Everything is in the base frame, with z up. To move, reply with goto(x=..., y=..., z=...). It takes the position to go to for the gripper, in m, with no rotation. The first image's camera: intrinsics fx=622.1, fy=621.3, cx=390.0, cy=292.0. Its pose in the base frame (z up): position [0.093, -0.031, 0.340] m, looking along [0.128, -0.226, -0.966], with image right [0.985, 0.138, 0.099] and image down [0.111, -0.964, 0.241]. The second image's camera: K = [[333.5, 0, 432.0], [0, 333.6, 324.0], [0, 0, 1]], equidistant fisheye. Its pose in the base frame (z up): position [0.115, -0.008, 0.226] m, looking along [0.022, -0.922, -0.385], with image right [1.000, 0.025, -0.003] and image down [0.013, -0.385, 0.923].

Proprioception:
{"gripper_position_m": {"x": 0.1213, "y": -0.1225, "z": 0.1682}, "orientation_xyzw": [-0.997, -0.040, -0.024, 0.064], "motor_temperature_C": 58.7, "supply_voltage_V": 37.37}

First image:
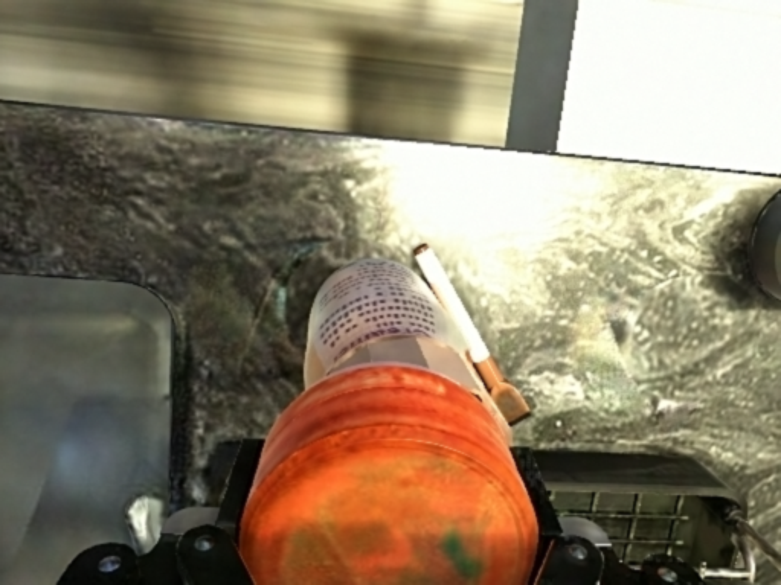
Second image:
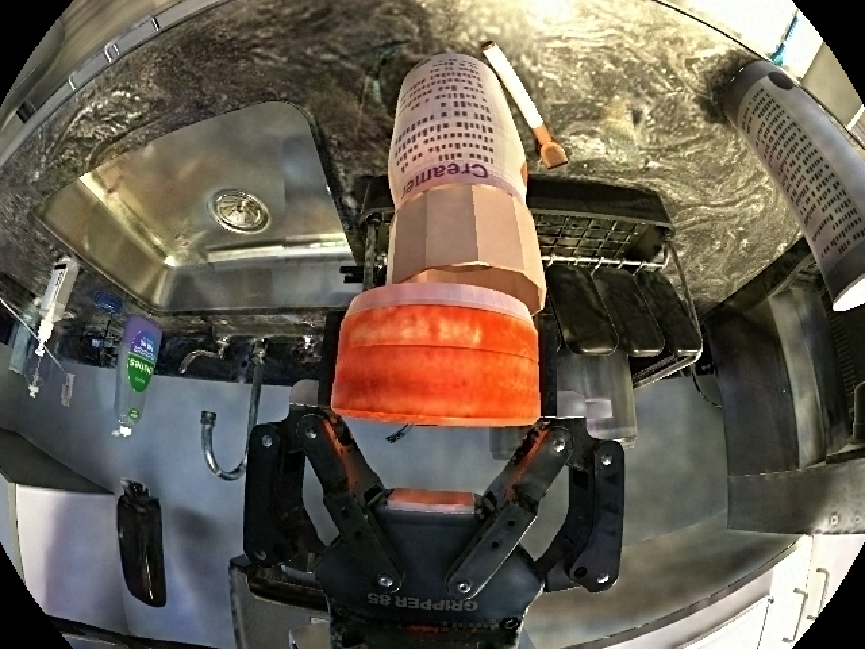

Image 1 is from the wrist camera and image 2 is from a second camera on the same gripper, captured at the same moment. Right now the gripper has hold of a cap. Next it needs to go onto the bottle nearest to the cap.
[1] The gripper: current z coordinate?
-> 0.1682
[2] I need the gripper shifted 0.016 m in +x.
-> goto(x=0.1373, y=-0.1225, z=0.1682)
